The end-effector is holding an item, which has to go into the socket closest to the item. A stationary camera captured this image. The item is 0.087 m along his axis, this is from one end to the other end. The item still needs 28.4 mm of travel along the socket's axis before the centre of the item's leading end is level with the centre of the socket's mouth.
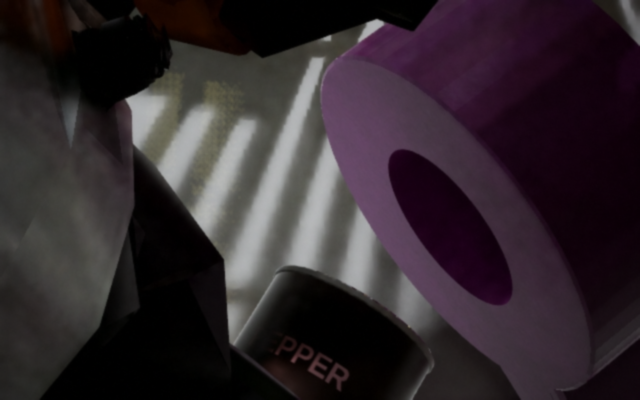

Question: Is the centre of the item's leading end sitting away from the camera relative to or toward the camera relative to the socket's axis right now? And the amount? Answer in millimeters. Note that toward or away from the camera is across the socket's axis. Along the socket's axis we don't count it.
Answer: Away, 10.9 mm
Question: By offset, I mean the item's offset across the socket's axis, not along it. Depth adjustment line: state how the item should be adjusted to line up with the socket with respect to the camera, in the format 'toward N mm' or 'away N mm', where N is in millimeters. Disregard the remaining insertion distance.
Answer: toward 10.9 mm
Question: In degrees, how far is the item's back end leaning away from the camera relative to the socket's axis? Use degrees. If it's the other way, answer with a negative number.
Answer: -1
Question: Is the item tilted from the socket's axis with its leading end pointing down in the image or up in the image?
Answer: Up
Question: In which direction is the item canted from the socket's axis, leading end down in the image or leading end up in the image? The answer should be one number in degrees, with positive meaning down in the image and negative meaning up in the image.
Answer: -20
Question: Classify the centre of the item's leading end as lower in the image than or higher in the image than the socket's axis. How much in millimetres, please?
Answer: Lower, 3.3 mm
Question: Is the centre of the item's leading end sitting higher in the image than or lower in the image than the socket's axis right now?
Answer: Lower
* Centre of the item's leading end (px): (355, 317)
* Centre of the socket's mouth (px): (449, 228)
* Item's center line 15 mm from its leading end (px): (323, 371)
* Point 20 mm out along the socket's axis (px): (384, 277)
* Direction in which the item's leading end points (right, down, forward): [0.50, -0.80, 0.32]
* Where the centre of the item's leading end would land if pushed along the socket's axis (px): (444, 248)
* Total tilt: 20°
